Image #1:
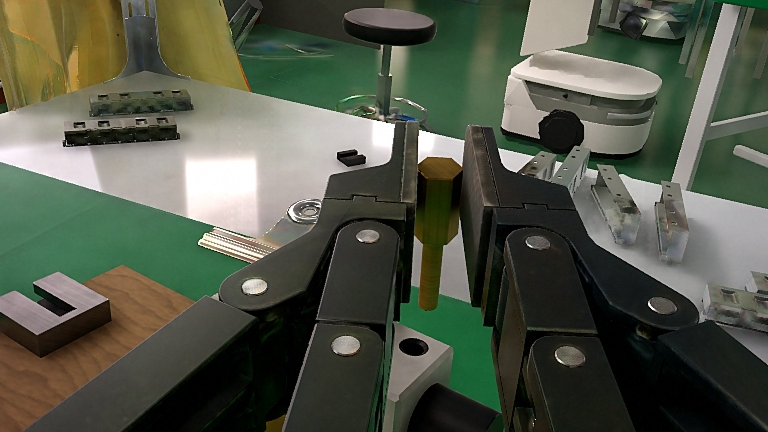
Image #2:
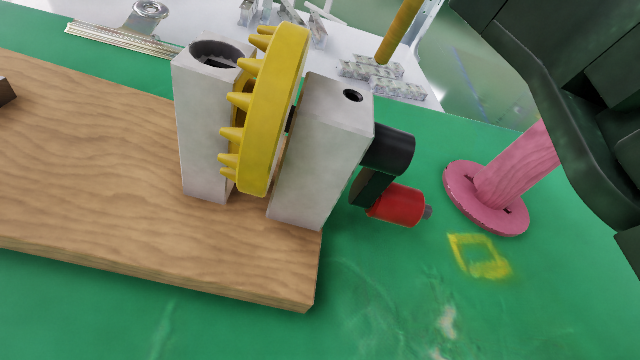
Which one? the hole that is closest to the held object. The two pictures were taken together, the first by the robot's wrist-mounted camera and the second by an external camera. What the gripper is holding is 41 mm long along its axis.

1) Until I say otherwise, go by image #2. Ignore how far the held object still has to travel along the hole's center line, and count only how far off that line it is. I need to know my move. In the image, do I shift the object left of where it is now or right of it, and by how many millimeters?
Left of it, 3.5 mm
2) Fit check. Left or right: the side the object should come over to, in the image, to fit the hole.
Left
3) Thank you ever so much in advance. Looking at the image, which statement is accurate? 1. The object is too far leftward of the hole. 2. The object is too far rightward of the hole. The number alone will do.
2
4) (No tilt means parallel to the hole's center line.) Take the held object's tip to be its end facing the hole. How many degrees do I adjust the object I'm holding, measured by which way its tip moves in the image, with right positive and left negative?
4°
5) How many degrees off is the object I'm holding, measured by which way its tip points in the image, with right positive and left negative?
-4°
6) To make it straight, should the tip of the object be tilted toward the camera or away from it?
The tip should be tilted 7° toward the camera.
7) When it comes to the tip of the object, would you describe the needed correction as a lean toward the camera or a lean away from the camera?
Toward
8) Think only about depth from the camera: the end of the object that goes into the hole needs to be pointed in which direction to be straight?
Toward the camera
